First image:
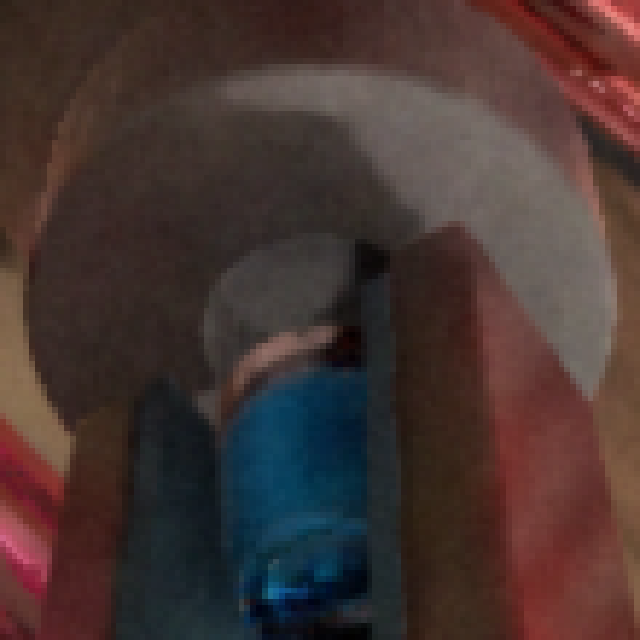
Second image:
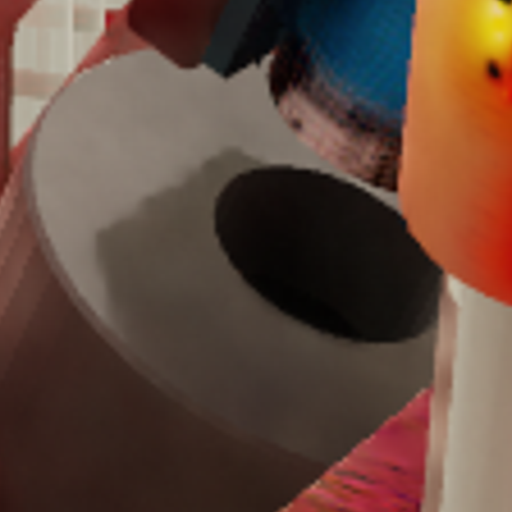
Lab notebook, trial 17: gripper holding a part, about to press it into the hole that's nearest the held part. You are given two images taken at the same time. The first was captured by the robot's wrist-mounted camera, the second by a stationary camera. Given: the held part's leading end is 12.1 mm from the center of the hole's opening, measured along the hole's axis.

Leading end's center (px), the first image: (330, 410)
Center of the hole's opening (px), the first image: (319, 333)
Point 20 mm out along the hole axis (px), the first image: (320, 499)
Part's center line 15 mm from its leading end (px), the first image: (339, 555)
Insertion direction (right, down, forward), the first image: [0.00, -0.66, 0.75]
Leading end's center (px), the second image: (373, 121)
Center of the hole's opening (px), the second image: (331, 252)
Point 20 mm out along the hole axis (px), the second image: (445, 45)
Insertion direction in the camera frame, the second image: [-0.45, 0.67, 0.60]
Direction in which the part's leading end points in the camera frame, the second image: [-0.47, 0.69, 0.55]
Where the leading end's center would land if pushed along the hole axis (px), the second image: (306, 245)
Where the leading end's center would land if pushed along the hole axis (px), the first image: (329, 314)

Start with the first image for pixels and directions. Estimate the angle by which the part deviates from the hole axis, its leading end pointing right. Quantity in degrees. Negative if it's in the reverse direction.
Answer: -2

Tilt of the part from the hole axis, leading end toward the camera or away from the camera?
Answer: Toward

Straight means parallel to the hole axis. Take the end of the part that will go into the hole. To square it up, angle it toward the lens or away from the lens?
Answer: Away from the lens

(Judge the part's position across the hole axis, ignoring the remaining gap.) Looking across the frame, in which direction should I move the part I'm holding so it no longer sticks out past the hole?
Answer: To the left.

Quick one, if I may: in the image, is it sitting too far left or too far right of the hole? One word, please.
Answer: right

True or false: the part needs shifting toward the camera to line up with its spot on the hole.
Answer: False

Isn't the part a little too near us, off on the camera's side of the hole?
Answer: Yes

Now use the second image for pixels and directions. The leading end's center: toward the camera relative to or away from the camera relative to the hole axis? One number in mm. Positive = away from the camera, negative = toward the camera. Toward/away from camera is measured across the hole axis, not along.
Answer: -0.7

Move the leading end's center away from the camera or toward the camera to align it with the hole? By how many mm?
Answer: Away, 0.7 mm
